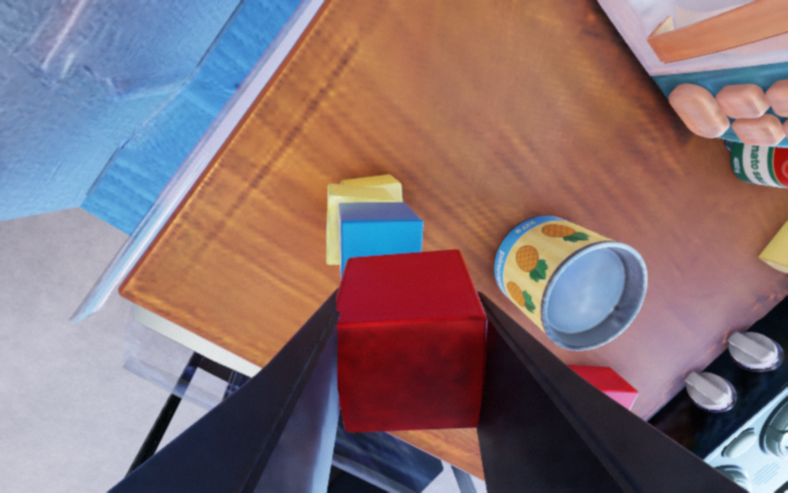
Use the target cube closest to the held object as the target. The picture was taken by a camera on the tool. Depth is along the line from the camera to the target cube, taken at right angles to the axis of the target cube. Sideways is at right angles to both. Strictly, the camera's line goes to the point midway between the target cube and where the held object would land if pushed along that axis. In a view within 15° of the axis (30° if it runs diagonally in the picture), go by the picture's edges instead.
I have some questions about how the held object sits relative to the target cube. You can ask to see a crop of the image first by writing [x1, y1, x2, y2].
[270, 140, 540, 410]
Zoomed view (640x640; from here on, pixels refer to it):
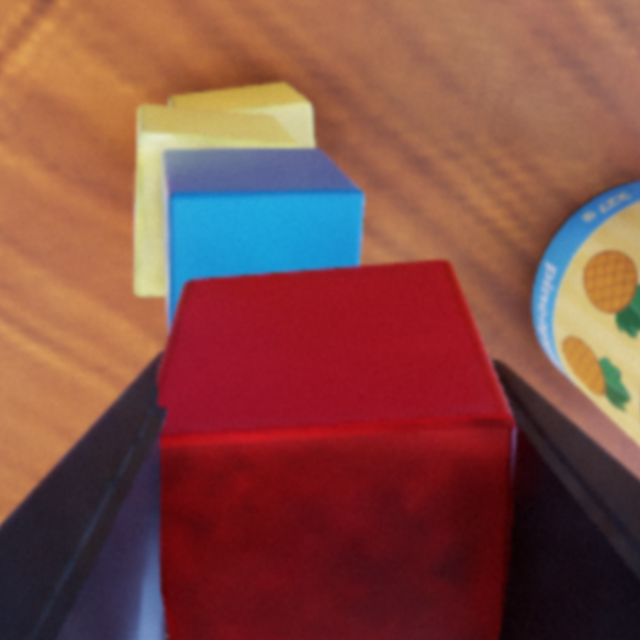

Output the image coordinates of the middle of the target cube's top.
(267, 285)

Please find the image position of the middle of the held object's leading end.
(324, 380)

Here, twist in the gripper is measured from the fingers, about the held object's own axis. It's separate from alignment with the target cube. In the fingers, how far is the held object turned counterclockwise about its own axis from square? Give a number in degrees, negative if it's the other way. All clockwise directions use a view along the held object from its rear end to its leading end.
6.5

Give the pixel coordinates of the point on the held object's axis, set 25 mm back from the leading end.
(333, 537)

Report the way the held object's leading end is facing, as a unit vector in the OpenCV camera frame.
[0.00, -0.42, 0.91]

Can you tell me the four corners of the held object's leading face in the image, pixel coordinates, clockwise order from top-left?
(180, 274), (455, 256), (453, 472), (211, 486)

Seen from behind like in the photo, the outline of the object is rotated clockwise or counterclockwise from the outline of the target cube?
counterclockwise

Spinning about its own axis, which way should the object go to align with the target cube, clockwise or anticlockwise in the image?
It should go clockwise.

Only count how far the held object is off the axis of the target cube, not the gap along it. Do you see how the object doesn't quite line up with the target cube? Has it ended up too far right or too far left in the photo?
It's ended up too far right.

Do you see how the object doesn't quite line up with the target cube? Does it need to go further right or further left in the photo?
It needs to go further left.

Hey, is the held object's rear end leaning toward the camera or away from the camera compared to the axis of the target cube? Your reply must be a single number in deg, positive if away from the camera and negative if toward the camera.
0.3

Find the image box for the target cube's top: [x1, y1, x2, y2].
[167, 188, 365, 378]

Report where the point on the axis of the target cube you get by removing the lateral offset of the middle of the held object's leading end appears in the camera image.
(309, 384)

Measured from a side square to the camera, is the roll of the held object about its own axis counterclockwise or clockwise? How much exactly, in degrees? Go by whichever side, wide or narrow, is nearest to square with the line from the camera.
counterclockwise, 0.7°

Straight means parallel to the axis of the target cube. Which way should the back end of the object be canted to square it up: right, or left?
It should be canted right.

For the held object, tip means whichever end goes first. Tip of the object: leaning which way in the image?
Right

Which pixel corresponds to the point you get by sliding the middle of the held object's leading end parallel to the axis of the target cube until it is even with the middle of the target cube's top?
(278, 282)

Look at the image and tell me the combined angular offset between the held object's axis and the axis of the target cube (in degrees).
11.8°
